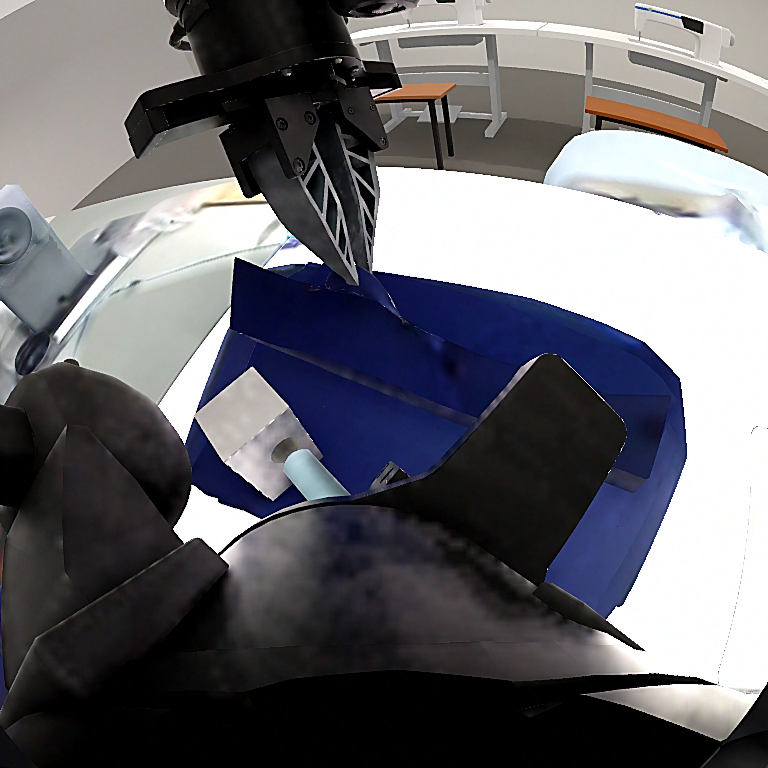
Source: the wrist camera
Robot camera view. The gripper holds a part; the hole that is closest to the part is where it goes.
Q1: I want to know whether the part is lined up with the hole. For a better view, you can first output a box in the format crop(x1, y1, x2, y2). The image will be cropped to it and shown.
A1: crop(240, 400, 350, 510)
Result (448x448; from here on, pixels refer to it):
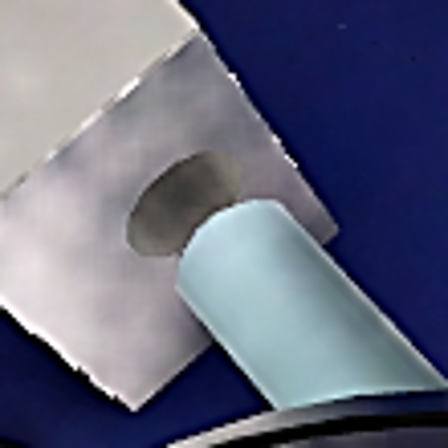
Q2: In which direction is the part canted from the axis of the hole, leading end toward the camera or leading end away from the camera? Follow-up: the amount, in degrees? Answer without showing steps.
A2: Away, 2 deg
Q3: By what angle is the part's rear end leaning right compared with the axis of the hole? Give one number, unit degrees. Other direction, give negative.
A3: -1
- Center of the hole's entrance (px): (185, 205)
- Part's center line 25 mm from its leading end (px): (335, 369)
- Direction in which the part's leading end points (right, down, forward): [-0.66, -0.53, 0.53]
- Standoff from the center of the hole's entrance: 9.3 mm
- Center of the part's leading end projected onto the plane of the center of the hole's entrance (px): (183, 194)
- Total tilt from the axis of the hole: 2 deg
